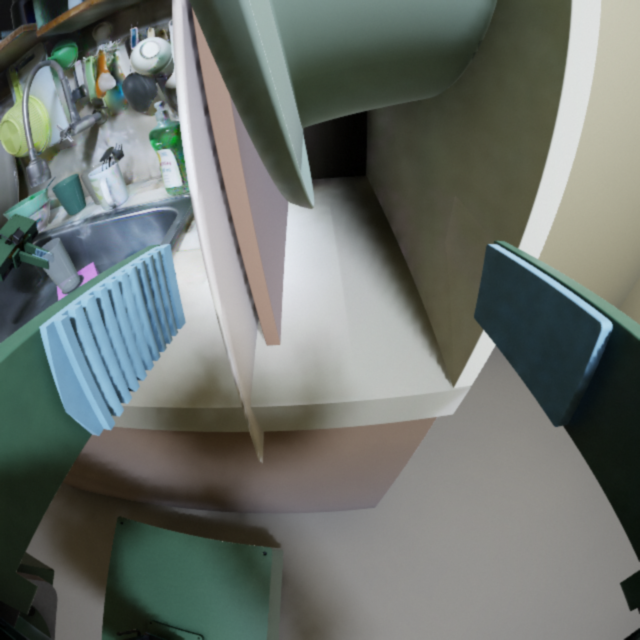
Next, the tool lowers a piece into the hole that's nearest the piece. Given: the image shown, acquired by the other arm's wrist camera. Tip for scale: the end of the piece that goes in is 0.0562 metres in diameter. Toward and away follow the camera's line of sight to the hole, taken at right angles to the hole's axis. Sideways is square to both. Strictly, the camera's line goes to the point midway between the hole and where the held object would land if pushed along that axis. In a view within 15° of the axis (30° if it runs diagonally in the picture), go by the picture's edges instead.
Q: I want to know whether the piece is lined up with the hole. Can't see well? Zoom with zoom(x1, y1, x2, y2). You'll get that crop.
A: zoom(20, 230, 120, 330)
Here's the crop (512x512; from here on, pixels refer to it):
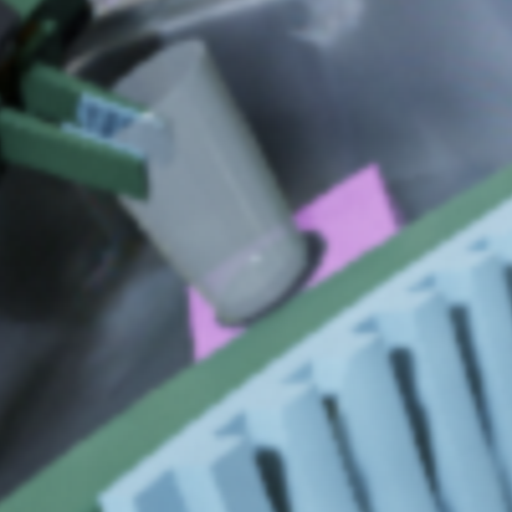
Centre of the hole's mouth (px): (270, 279)
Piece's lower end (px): (264, 281)
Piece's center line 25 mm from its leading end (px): (236, 240)
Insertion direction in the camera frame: [0.05, 0.67, 0.74]
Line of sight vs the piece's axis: 66°
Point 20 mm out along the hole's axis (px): (250, 246)

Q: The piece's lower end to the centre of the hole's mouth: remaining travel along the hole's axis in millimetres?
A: Hard to tell at this size: roughly 0 to 34 mm. A closer look would help.
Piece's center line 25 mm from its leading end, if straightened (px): (237, 240)
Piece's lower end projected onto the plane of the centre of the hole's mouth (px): (267, 286)

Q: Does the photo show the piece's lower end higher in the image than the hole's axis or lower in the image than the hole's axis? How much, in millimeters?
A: Unclear from this view: somewhere between 5.0 mm higher and 5.0 mm lower. A closer look or another angle would help.

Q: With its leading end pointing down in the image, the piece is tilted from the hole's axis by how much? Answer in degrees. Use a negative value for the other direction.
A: -2

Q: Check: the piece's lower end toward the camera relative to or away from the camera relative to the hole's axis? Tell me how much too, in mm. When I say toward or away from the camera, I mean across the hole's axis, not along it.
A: Hard to tell from this view: somewhere between 8.0 mm toward and 16.0 mm away. I'd look again from closer, or from another side.
